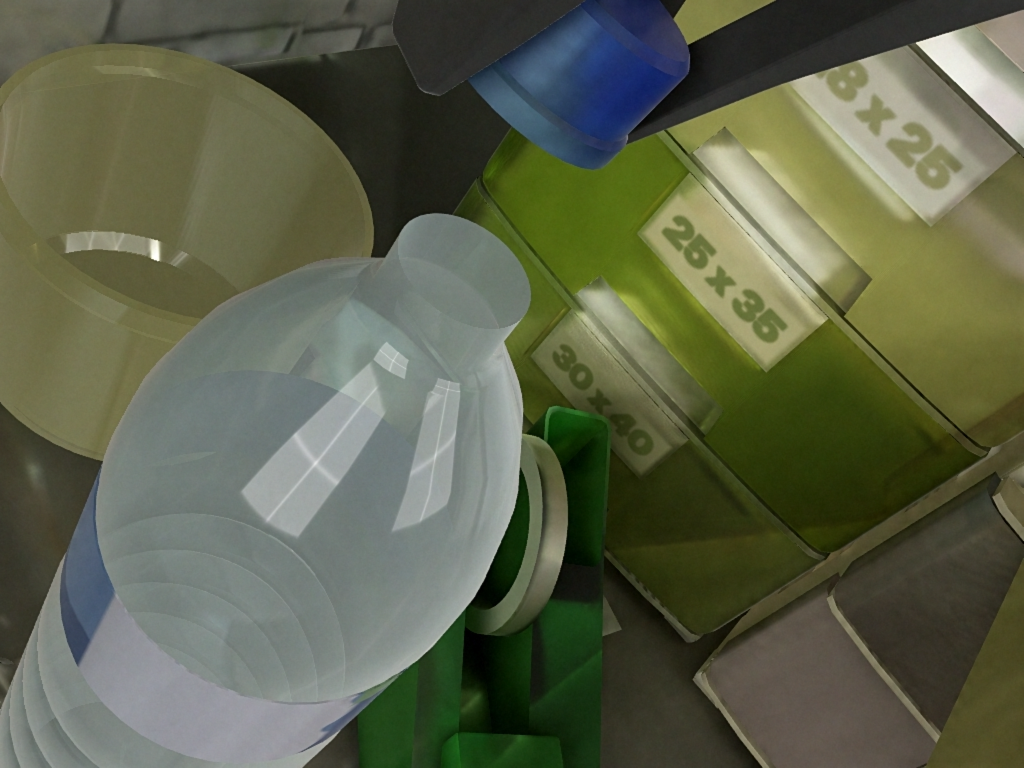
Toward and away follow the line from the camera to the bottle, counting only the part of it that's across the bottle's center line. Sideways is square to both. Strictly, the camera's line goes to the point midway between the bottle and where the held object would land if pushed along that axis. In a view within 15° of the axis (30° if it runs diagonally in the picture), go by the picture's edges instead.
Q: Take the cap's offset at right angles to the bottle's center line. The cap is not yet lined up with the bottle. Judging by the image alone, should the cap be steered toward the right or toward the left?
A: Toward the right
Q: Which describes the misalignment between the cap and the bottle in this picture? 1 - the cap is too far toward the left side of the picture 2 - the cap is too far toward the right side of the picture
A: 1
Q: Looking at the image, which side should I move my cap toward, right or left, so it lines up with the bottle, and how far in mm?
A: Right, 9 mm
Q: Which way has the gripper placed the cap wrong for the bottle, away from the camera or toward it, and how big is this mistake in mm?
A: Away from the camera, 5 mm.
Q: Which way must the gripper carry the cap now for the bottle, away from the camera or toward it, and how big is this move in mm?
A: Toward the camera, 5 mm.
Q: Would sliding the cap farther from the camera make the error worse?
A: Yes
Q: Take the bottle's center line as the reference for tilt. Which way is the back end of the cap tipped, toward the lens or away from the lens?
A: Away from the lens
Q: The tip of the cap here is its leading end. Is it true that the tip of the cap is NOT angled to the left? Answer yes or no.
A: no
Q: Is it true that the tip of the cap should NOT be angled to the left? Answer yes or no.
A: yes
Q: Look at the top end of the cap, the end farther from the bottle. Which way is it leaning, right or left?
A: Right
